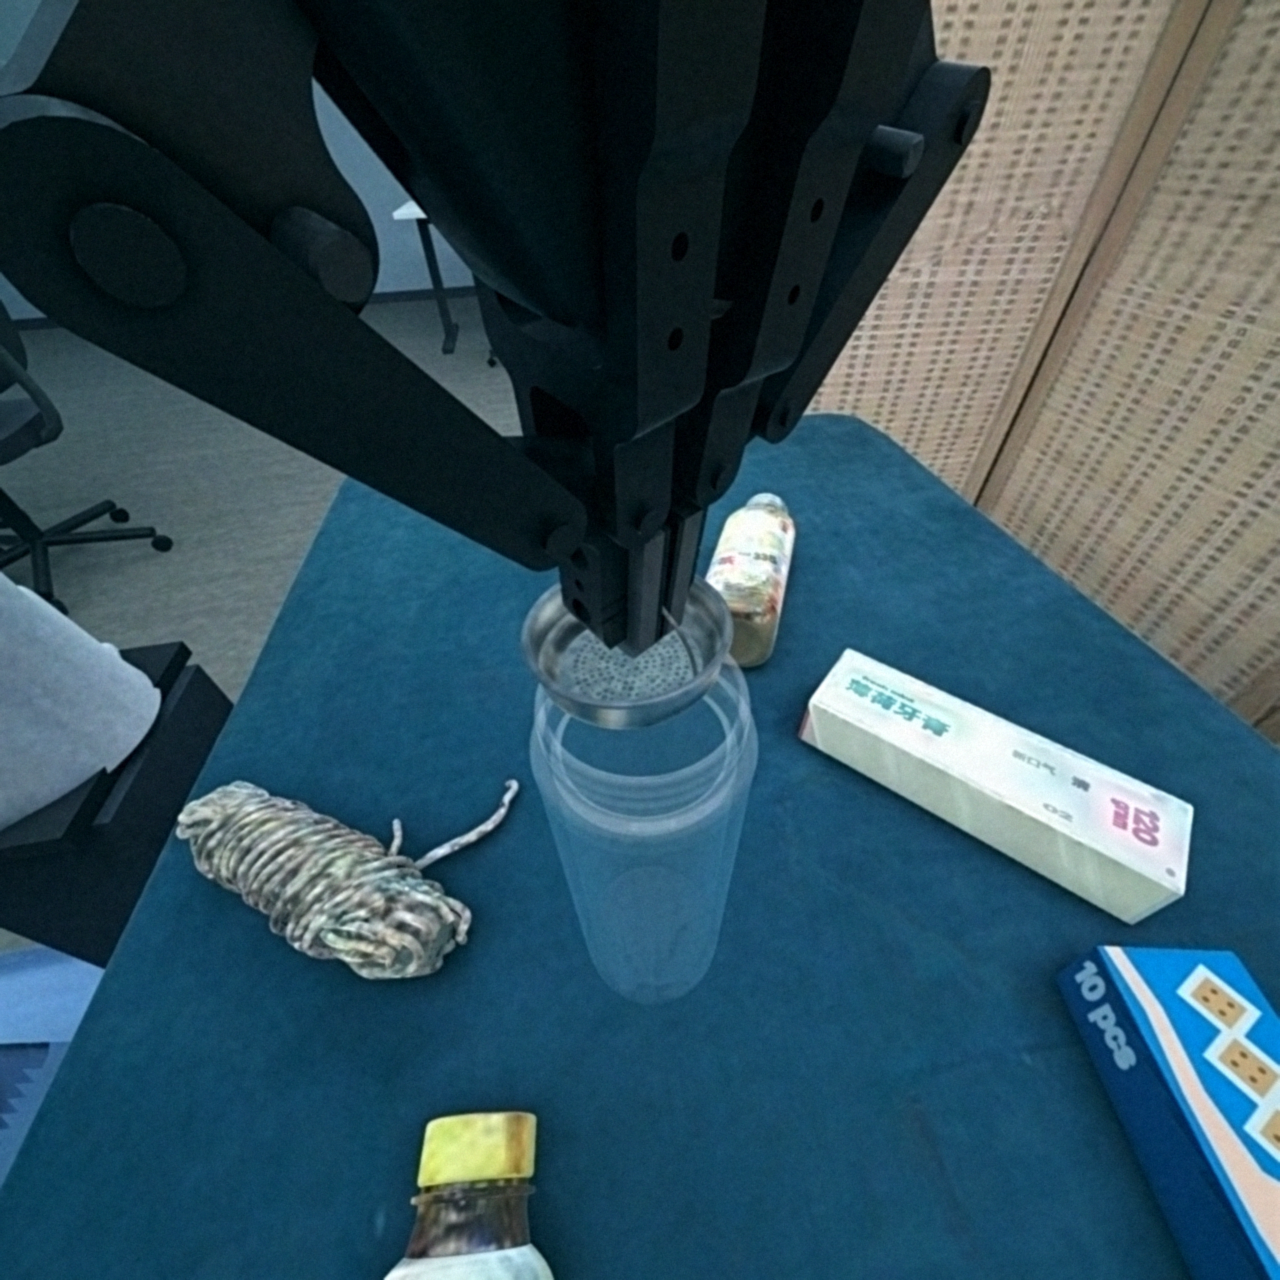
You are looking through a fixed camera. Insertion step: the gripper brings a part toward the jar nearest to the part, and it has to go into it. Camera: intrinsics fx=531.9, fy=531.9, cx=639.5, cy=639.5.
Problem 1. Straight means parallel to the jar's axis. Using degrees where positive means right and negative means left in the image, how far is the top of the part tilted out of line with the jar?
-2°
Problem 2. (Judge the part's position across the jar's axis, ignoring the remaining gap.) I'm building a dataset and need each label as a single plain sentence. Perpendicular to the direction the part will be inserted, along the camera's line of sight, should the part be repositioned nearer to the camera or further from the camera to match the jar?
It should be repositioned nearer to the camera.
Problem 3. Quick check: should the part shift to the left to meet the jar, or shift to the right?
It should shift to the right.
